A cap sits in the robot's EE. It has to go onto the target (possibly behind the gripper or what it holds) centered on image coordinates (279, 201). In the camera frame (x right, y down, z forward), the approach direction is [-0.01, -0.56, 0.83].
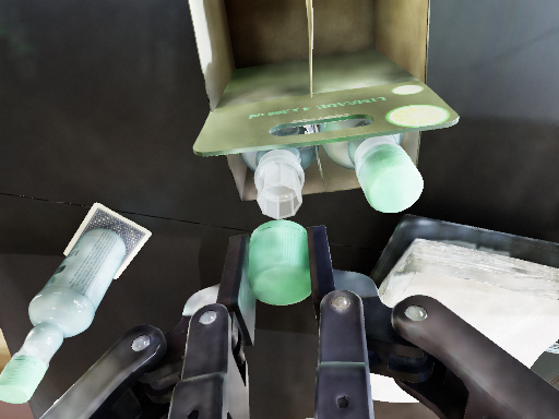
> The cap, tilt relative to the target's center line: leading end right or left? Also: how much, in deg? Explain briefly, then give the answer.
Leading end at [280, 242]
20 mm back along its center line: [281, 280]
If it were straight, that would be at [280, 276]
The difference has a component of 1.0 px right
At about 2.73 px/mm, that's 1.0 / 2.73 = 0.4 mm
Its back end leans asin(0.4 / 20) = 1° that way, so its leading end points left
Answer: Left, 1°
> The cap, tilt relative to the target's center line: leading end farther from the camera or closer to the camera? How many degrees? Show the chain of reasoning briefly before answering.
Leading end at [280, 242]
20 mm back along its center line: [281, 280]
If it were straight, that would be at [280, 276]
The difference has a component of 4.2 px farther from the camera
At about 1.97 px/mm, that's 4.2 / 1.97 = 2.1 mm
Its back end leans asin(2.1 / 20) = 6° that way, so its leading end points closer to the camera
Answer: Closer, 6°
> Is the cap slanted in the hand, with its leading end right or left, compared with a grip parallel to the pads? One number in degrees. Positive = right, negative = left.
0
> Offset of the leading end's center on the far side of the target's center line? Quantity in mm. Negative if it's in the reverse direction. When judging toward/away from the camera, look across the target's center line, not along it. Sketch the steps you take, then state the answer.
Leading end at [280, 242], target at [279, 201]
Gap along the axis ≈ 22.5 mm
Pushed straight on, it lands at [279, 211]
Its miss has a component of 10.1 px farther from the camera
Scale that way ≈ 1.81 px/mm
Offset = 10.1 / 1.81 = 5.6 mm
Answer: 5.6
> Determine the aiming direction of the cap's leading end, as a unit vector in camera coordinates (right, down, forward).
[-0.03, -0.64, 0.77]
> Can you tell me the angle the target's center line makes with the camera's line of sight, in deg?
32°
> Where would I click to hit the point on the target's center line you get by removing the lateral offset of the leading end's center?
[280, 231]
